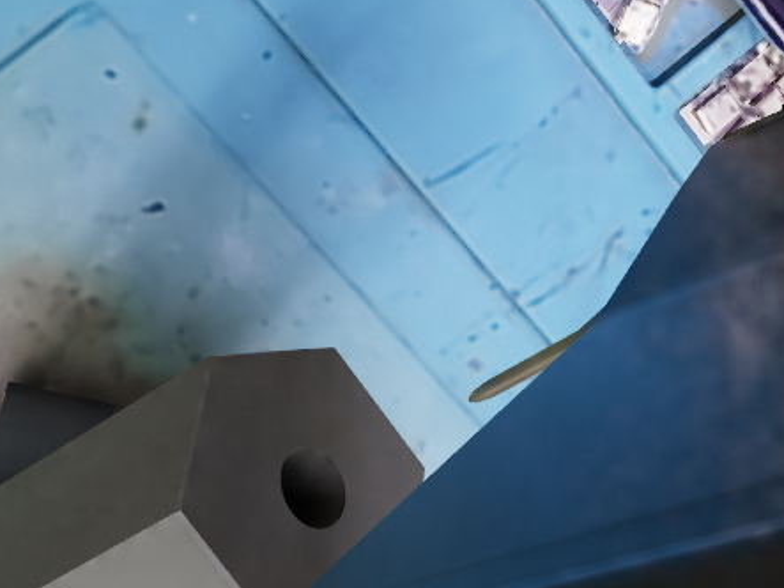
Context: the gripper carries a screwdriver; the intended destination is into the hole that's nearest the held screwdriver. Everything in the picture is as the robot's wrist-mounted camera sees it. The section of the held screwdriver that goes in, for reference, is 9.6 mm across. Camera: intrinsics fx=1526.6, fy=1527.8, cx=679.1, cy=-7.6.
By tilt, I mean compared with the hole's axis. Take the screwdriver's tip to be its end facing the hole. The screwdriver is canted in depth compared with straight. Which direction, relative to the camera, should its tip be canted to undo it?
Away from the camera
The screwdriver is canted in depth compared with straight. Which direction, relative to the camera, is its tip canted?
Toward the camera
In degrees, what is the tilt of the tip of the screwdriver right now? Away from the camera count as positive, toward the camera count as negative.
-4.6°
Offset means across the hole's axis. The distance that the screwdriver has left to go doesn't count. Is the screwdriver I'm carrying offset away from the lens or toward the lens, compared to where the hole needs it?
It's offset toward the lens.
